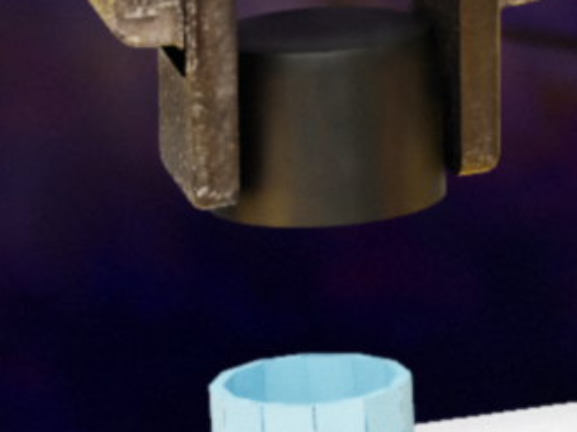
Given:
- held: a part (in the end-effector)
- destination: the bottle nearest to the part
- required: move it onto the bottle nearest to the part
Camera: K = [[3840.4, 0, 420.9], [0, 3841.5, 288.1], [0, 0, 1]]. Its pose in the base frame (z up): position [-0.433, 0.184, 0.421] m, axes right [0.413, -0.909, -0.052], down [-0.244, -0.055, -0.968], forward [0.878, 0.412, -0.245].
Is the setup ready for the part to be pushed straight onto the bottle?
No. Shift the part 4.4 mm left and 0.9 mm to the near side. Then slide it straight on.

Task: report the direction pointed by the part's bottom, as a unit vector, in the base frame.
[0.01, -0.01, -1.00]

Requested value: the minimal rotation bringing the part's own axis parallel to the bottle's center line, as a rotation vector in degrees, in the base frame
[0, 1, 0]

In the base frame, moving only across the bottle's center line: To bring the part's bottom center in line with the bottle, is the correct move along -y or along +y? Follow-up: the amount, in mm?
3.5 mm +y

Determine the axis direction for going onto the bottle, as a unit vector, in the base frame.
[0.00, 0.00, -1.00]

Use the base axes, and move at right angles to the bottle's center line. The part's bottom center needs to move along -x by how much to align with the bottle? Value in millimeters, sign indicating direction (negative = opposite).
2.8
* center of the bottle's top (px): [310, 378]
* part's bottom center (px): [327, 199]
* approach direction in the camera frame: [0.05, 0.97, 0.24]
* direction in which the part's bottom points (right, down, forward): [0.06, 0.97, 0.25]
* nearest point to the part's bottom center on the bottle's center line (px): [299, 202]
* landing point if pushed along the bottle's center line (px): [337, 375]
